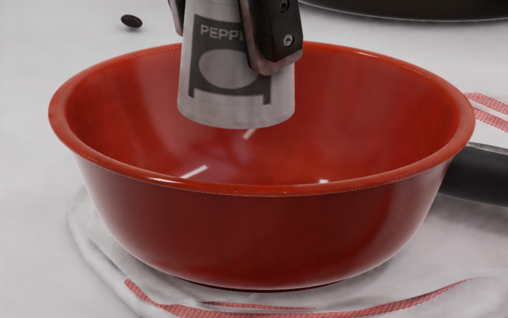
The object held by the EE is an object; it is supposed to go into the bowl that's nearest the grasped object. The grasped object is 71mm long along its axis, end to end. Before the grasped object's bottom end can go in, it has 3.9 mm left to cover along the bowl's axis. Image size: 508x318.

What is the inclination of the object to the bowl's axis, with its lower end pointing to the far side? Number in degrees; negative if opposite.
0

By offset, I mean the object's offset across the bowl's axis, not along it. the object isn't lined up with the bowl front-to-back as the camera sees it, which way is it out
forward, toward the camera

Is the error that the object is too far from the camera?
No

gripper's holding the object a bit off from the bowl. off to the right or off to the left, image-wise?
to the left

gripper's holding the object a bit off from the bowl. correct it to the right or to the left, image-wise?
to the right

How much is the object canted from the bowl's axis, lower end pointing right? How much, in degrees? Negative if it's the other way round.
-1

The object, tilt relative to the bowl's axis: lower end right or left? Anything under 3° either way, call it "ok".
ok

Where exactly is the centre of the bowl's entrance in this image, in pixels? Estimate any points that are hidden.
(263, 107)

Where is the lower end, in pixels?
(236, 107)

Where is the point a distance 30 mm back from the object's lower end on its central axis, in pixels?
(238, 32)

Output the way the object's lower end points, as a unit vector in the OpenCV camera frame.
[-0.06, 0.92, 0.38]

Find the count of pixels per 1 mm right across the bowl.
2.6

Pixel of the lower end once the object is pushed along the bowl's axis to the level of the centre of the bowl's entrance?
(235, 117)

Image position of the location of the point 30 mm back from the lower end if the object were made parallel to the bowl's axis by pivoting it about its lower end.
(237, 32)

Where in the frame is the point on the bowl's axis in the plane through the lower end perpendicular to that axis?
(263, 97)

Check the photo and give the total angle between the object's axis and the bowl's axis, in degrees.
1°
